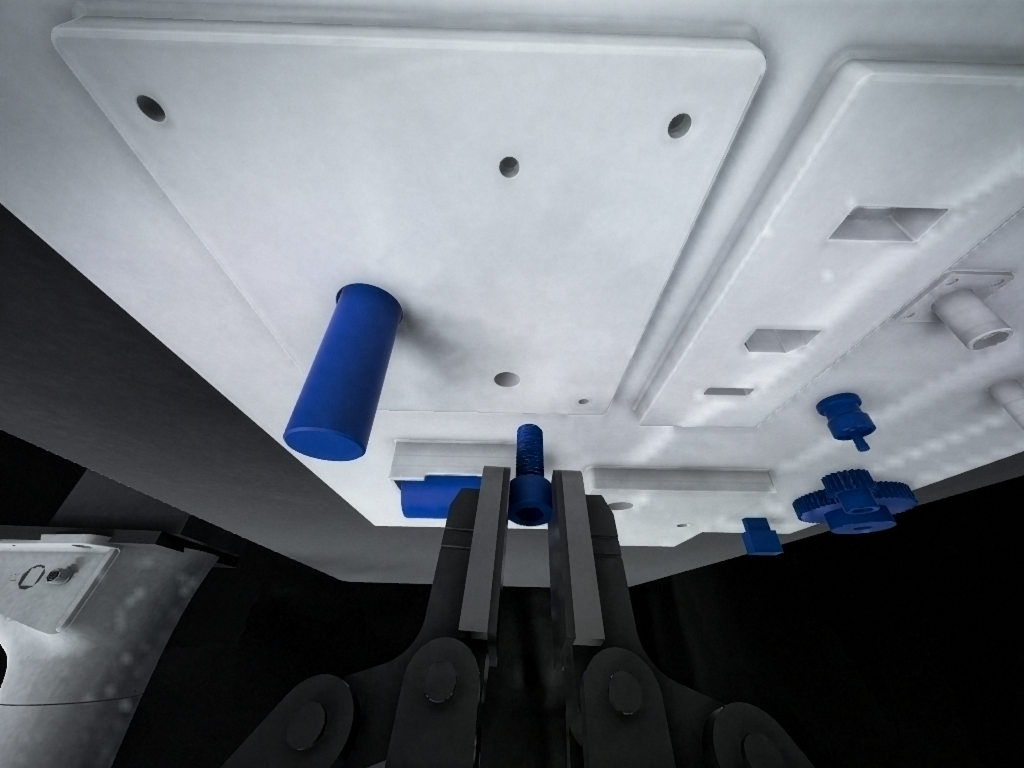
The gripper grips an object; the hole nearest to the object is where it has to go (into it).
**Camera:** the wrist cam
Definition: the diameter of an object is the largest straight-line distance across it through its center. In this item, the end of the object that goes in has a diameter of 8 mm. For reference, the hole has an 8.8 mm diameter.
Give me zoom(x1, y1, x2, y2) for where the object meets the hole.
zoom(400, 360, 600, 560)
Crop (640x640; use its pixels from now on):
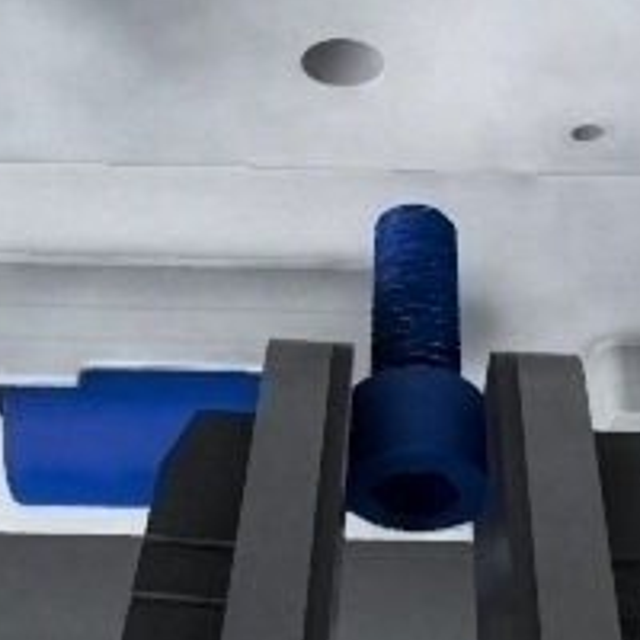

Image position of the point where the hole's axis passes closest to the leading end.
(339, 229)

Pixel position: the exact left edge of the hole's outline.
(302, 64)

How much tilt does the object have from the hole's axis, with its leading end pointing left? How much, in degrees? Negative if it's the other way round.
-1

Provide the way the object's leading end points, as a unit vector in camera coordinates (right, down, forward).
[0.04, -0.65, 0.76]

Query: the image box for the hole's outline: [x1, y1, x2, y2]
[302, 39, 384, 87]

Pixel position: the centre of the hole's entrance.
(343, 64)

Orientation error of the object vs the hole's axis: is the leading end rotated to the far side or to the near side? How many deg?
far side, 15 deg

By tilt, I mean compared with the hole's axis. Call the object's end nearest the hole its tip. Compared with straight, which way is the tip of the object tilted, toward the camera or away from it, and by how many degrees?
Away from the camera, 15°

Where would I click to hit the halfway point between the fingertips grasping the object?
(416, 487)

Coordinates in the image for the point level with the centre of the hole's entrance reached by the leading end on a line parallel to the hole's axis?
(412, 64)
